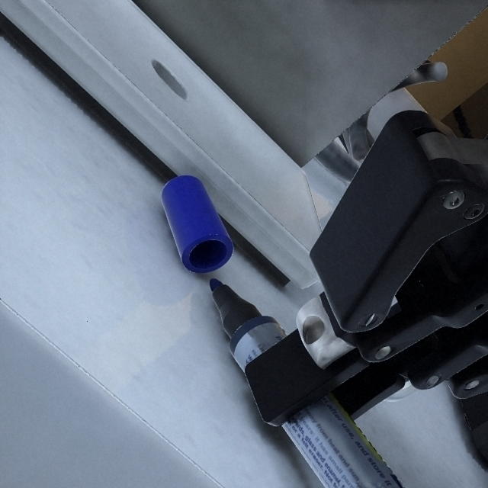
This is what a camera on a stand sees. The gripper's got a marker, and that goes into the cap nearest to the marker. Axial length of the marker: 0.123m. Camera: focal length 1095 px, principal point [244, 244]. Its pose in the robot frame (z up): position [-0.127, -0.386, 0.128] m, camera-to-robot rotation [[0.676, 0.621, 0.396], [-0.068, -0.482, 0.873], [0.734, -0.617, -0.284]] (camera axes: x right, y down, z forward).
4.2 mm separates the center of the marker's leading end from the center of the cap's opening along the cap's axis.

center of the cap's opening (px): [208, 254]
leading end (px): [211, 279]
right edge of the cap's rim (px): [226, 246]
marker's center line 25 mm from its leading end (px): [245, 326]
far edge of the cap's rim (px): [213, 266]
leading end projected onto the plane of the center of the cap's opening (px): [208, 271]
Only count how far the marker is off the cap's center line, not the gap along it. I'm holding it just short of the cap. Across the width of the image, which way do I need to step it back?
To the right.
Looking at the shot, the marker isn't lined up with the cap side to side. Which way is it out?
Left
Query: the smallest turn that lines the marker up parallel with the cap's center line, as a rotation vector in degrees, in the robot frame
[9, 3, -5]
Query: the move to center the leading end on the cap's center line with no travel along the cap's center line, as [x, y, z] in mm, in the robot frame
[-5.8, -2.2, 5.5]
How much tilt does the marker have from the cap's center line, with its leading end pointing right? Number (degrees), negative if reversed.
-11
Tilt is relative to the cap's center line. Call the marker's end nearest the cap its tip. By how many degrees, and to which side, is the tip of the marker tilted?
11° to the left
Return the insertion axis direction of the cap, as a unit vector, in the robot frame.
[-0.36, 0.93, 0.00]
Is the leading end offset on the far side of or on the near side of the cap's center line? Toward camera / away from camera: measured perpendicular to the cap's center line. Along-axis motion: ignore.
far side
